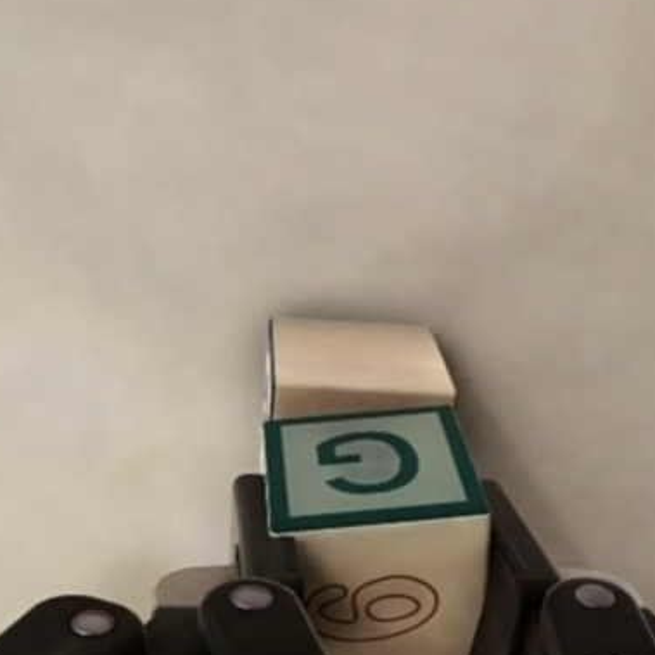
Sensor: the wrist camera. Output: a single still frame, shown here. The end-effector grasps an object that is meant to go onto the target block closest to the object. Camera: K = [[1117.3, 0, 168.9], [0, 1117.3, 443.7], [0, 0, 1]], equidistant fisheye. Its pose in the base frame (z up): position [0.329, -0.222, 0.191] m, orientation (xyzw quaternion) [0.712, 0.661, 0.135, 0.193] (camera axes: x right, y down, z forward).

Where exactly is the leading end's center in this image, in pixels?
x=360, y=490

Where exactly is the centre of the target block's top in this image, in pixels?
x=357, y=471

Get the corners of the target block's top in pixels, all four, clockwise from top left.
x=271, y=381, x=460, y=392, x=434, y=553, x=258, y=545

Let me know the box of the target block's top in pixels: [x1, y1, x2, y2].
[258, 381, 460, 553]

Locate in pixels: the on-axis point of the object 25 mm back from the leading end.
x=379, y=586

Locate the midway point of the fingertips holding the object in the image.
x=359, y=532

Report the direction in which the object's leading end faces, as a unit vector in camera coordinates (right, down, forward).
[0.03, -0.52, 0.86]

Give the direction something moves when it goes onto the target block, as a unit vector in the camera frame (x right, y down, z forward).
[0.06, -0.45, 0.89]

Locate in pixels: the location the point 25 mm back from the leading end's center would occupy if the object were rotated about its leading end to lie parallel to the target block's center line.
x=375, y=576

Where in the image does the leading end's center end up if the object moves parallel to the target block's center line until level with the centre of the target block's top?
x=359, y=481

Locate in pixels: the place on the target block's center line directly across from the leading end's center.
x=358, y=479

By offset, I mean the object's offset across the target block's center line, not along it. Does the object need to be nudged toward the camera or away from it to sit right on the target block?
Toward it

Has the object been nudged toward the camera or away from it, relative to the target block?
Away from it

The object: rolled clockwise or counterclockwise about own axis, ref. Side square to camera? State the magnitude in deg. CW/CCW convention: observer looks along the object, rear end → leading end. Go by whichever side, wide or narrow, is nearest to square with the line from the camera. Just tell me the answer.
clockwise, 7°

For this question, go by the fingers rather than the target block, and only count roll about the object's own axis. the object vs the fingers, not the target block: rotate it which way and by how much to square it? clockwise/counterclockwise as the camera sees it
clockwise, 9°

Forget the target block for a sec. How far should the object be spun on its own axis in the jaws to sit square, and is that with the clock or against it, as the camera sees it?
9 degrees with the clock

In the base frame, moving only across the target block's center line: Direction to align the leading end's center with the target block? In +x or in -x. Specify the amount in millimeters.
-x, 2 mm

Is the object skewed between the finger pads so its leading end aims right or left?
right

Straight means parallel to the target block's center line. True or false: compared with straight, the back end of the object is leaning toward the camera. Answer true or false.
false

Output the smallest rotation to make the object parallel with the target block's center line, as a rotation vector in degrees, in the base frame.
[1, -4, 0]

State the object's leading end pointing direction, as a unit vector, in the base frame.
[-0.07, -0.02, -1.00]

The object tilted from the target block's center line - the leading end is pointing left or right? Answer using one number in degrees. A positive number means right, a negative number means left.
-1

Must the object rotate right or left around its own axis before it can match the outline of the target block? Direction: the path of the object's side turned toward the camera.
right

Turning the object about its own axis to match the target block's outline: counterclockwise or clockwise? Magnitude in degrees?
clockwise, 8°
